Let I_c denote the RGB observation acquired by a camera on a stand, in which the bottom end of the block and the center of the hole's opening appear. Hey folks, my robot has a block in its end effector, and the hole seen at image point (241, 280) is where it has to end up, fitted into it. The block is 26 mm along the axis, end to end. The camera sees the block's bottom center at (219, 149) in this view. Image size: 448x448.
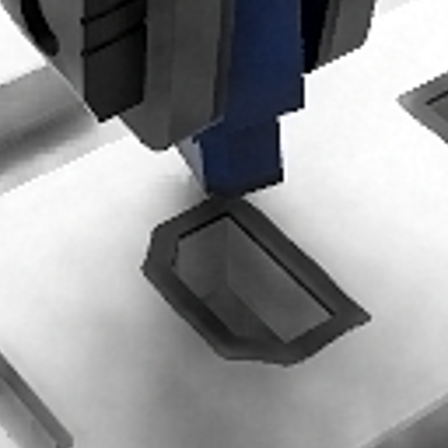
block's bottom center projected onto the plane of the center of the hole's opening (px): (218, 188)
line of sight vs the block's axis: 52°
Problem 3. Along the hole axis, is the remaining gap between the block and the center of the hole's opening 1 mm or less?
no
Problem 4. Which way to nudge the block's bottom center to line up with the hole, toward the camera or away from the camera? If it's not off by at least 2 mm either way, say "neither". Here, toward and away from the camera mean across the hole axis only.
toward
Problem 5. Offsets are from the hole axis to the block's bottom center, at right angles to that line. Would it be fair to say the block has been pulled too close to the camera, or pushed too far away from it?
pushed
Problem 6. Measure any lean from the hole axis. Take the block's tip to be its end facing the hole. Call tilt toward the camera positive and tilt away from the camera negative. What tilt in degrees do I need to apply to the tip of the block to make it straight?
-4°
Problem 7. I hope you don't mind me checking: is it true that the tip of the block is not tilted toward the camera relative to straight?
No
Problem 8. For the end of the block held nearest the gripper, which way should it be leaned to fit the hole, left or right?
right
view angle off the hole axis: 43°
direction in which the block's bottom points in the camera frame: [0.07, 0.76, 0.65]
